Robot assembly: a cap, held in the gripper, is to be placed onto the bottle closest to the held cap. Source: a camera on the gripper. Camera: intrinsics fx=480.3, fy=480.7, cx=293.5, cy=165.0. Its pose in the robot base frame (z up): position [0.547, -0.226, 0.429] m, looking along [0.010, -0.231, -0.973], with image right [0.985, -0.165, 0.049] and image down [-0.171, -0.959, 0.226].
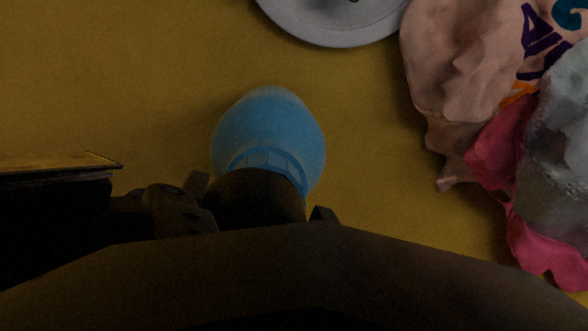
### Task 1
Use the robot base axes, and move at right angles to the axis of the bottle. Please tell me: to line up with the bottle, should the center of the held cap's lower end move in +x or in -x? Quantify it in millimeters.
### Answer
+x, 3.9 mm
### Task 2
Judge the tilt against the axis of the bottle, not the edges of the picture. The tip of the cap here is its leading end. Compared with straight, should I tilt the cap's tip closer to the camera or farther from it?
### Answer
Farther from the camera.
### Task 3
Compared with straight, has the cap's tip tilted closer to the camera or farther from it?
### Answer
Closer to the camera.
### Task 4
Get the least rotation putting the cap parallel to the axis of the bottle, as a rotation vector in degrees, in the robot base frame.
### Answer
[-8, 3, 0]
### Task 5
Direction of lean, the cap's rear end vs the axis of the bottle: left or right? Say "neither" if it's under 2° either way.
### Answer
neither
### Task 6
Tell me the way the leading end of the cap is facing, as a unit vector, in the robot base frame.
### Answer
[0.04, 0.14, -0.99]
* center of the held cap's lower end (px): [252, 216]
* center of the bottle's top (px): [264, 204]
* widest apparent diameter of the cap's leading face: 107 px
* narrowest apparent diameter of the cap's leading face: 94 px
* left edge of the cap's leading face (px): [198, 213]
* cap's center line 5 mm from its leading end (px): [251, 223]
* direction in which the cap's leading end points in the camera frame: [-0.03, -0.36, 0.93]
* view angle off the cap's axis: 27°
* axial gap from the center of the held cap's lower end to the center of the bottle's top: 15.4 mm
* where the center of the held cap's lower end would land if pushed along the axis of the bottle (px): [253, 203]
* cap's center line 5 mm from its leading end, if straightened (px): [251, 221]
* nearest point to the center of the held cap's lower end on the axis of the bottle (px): [263, 218]
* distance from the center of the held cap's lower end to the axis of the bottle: 4.1 mm
